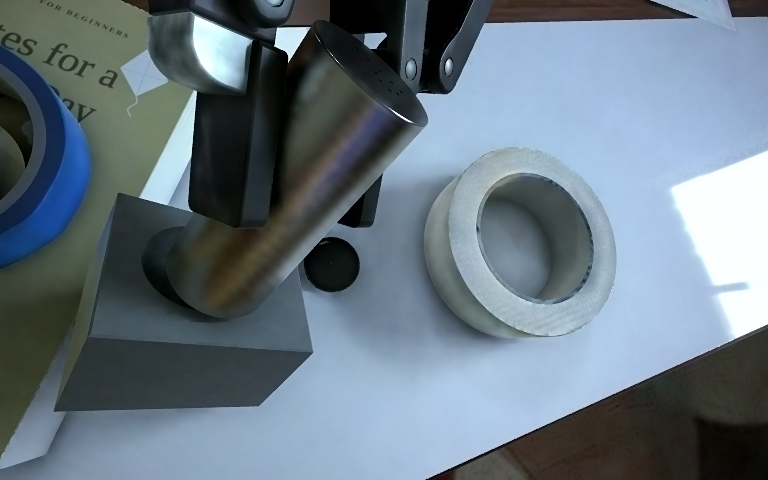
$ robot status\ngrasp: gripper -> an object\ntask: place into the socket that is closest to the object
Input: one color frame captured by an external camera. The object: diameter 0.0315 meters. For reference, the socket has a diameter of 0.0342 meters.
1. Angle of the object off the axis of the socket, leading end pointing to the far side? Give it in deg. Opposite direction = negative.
1

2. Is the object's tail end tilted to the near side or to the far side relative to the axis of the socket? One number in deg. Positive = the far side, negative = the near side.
-1

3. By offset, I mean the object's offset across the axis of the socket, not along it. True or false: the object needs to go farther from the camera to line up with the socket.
True

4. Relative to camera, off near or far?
Near

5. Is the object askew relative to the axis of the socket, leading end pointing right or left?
left

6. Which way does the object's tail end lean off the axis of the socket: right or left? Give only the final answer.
right

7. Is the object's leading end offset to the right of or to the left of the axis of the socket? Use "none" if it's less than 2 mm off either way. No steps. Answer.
right

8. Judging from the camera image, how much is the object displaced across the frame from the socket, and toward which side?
6 mm toward the right
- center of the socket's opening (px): (201, 266)
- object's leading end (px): (220, 273)
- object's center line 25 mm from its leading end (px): (259, 223)
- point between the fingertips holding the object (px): (288, 220)
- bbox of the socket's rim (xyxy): [141, 226, 252, 311]
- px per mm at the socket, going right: 3.3
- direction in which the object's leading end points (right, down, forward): [-0.64, 0.60, 0.48]
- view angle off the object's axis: 43 degrees
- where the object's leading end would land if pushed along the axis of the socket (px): (214, 283)
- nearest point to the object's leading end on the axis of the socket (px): (207, 256)
